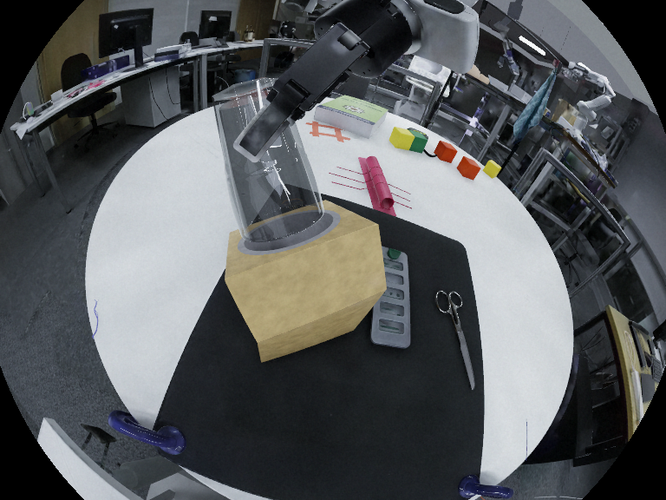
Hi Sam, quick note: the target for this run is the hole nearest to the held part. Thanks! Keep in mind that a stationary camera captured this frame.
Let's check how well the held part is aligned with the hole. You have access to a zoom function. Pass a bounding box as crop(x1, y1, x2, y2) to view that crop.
crop(180, 40, 430, 290)
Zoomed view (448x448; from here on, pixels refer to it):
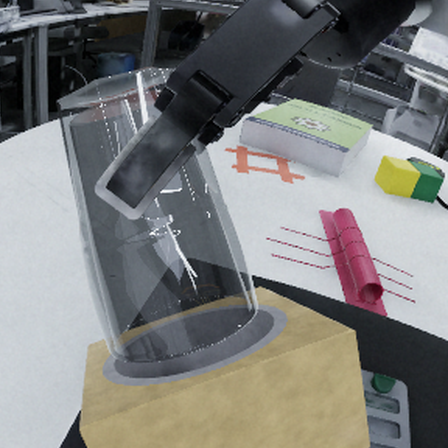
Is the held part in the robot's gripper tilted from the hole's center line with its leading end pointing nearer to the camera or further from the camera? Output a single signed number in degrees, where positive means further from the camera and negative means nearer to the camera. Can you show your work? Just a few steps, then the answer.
If it were straight, the held part would be seen about 74° from end-on
It's seen about 70° from end-on
Its rear end leans 74 - 70 = 4° nearer to the camera, so its leading end points further from the camera
So: 4
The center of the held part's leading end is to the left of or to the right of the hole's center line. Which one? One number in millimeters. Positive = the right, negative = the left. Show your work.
Leading end at [182, 324], hole at [192, 338]
Gap along the axis ≈ 4.3 mm
Pushed straight in, it lands at [185, 332]
Its miss has a component of 5.7 px to the left
Scale that way ≈ 2.03 px/mm
Offset = 5.7 / 2.03 = 2.8 mm
So: -2.8
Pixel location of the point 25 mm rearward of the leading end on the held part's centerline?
[168, 278]
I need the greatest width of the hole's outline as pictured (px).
167
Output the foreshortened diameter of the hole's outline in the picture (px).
52
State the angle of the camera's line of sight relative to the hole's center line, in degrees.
72
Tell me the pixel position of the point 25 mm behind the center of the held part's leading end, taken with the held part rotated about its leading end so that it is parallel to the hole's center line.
[168, 277]
